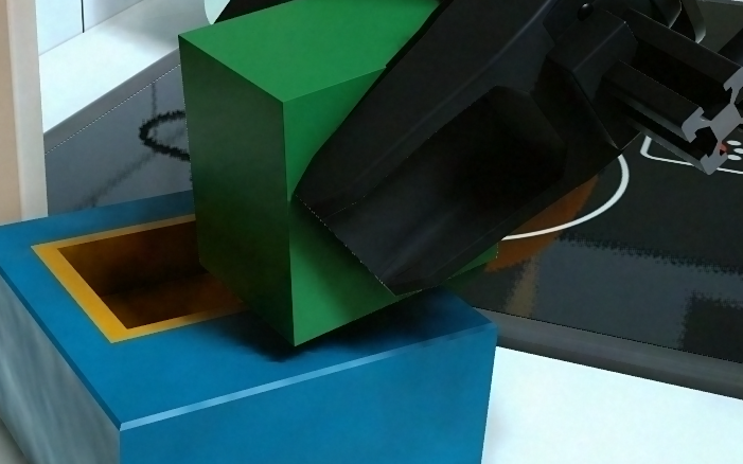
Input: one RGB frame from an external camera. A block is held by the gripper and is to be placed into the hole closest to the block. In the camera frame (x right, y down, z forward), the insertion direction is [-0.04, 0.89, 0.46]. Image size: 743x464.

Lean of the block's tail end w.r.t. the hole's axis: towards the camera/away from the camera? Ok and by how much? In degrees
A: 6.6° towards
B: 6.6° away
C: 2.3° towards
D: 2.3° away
A
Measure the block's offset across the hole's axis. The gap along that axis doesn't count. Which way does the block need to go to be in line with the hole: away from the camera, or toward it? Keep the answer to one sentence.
It needs to go away from the camera.
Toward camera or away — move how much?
11.8 mm away from the camera.
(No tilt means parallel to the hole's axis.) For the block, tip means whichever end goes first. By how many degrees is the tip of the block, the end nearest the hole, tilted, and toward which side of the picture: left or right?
4.3° to the right
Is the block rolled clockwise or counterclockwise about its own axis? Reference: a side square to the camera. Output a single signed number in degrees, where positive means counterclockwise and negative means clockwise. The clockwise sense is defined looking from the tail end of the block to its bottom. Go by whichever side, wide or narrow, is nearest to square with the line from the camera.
35.2
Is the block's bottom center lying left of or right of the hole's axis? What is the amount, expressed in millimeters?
22.1 mm right
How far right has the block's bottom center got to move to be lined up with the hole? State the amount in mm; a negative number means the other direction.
-22.1
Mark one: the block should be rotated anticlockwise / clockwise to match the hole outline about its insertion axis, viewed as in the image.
clockwise
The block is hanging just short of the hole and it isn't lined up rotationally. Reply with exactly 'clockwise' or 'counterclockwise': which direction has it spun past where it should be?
counterclockwise
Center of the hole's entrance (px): (206, 261)
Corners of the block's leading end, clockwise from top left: (199, 263), (392, 188), (497, 257), (294, 347)
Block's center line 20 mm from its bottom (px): (345, 144)
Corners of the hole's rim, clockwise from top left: (56, 248), (272, 205), (360, 274), (127, 329)
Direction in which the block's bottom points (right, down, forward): [0.04, 0.83, 0.56]
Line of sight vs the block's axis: 56.3°
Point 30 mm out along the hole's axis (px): (208, 85)
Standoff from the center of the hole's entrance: 7.0 mm
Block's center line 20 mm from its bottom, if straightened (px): (355, 137)
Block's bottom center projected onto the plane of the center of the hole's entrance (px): (345, 301)
